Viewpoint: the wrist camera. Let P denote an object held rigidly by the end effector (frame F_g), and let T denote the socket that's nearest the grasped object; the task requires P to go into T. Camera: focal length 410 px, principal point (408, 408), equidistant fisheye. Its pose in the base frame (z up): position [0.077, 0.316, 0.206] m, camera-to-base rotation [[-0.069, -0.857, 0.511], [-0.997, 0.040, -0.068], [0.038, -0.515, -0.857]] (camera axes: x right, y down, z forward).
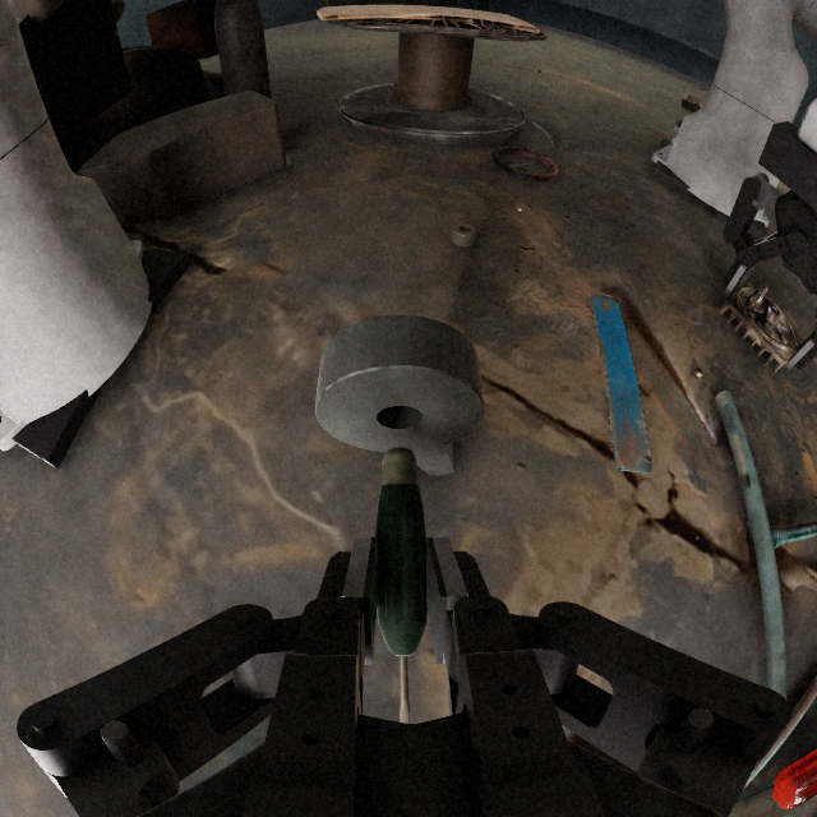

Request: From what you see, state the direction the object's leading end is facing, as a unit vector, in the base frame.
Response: [0.97, -0.04, 0.26]

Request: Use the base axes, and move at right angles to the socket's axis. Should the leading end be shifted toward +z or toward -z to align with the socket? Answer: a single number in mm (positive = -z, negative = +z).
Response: -1.9

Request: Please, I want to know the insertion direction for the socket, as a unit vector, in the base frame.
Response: [1.00, -0.05, 0.00]

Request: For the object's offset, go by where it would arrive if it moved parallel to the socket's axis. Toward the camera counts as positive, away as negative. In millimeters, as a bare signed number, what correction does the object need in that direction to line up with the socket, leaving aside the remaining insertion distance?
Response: 1.9

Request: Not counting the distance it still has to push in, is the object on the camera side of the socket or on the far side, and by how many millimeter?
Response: On the far side, 1.9 mm.

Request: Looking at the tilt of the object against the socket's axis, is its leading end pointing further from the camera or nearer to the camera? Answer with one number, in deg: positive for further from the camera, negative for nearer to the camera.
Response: -15

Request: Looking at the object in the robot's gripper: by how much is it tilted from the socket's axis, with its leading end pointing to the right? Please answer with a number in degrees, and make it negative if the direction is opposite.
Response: 0

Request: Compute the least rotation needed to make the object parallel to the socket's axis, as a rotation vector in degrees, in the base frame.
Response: [1, 15, -1]

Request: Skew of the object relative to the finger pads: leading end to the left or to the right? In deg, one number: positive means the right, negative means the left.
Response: -1

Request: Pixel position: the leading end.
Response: (399, 448)

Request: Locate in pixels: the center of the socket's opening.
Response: (399, 418)

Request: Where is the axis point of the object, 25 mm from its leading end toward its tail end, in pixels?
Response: (400, 524)

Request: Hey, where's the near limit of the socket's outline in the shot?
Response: (399, 405)

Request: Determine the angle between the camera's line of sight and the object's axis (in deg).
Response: 79

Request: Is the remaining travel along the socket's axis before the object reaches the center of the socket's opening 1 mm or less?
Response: No

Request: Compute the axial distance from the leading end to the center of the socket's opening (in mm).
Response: 10.4

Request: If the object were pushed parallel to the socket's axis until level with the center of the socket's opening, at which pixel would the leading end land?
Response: (399, 420)

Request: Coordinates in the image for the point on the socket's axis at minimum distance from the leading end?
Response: (400, 445)
